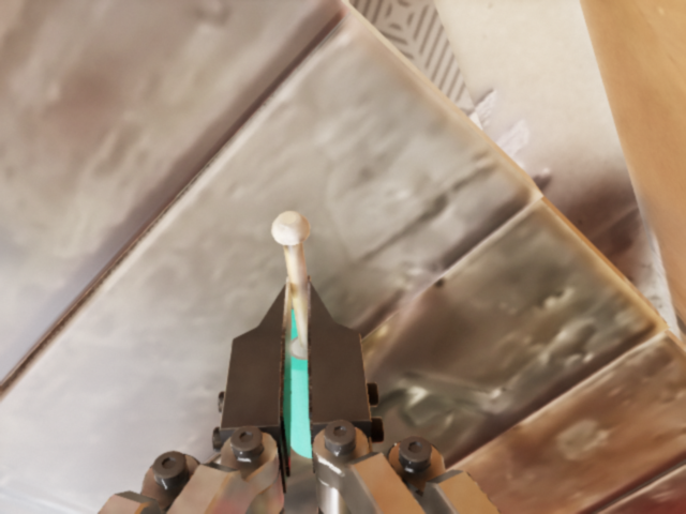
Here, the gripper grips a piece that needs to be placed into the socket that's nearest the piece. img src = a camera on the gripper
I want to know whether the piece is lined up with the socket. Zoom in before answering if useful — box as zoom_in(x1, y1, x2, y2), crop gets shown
zoom_in(210, 250, 360, 400)
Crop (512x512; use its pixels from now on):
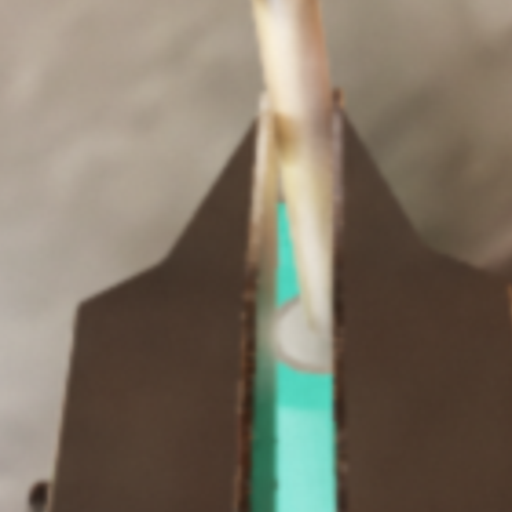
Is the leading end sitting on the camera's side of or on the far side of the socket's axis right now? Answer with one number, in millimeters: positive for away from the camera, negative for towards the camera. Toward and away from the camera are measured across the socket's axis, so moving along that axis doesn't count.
-0.1
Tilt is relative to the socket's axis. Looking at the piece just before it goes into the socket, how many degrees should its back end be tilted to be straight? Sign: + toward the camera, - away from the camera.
-15.1°
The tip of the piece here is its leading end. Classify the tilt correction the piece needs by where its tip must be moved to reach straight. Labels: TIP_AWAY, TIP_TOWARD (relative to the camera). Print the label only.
TIP_TOWARD
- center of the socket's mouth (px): (330, 328)
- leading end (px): (332, 318)
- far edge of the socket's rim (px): (325, 293)
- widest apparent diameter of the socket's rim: 109 px
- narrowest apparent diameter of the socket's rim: 71 px
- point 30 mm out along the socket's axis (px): (292, 58)
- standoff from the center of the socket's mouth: 1.3 mm
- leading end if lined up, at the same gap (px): (329, 318)
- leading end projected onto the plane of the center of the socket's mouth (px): (333, 328)
